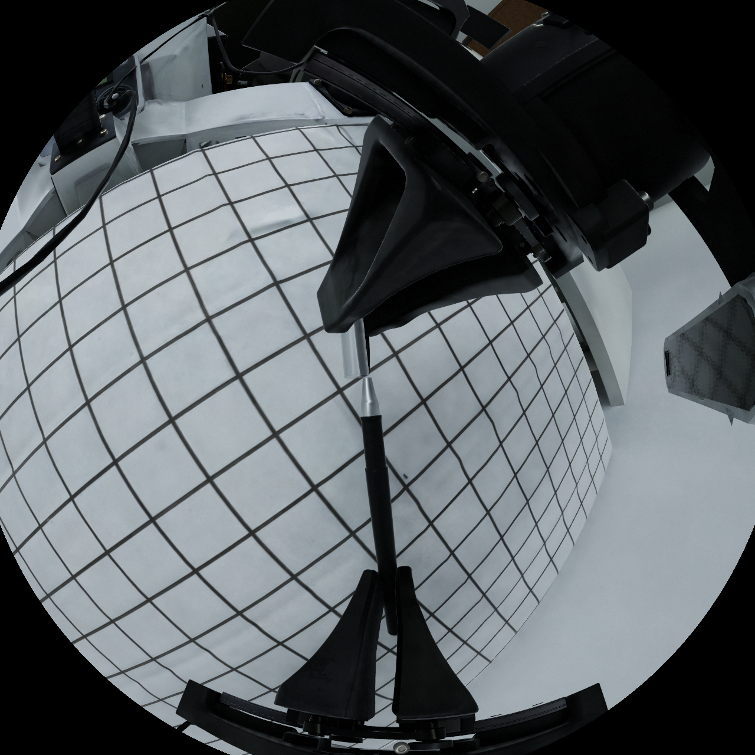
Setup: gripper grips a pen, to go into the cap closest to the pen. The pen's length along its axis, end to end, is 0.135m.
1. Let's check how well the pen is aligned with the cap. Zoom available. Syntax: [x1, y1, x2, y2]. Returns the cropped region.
[310, 350, 410, 450]
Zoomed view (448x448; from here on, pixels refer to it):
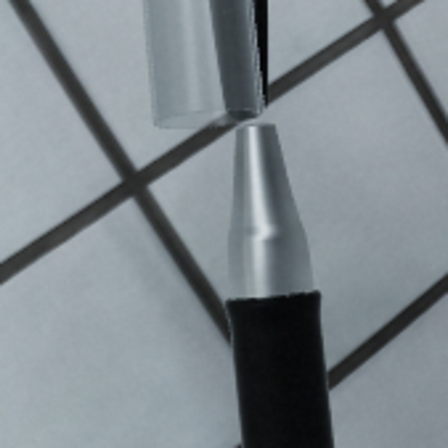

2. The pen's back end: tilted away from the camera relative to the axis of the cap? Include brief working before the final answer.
If it were straight, the pen would be seen about 82° from end-on
It's seen about 86° from end-on
Its back end leans 86 - 82 = 4° away from the camera, so its leading end points toward the camera
=> yes
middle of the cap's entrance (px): [208, 119]
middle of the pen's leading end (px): [255, 123]
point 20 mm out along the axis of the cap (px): [232, 349]
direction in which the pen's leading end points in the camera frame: [-0.10, -0.99, 0.06]

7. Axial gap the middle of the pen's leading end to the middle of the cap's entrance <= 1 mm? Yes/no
yes
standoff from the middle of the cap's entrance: 0.5 mm
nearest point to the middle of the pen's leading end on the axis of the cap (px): [209, 124]
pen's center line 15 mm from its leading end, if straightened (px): [273, 292]
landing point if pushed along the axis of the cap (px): [254, 118]
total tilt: 4°
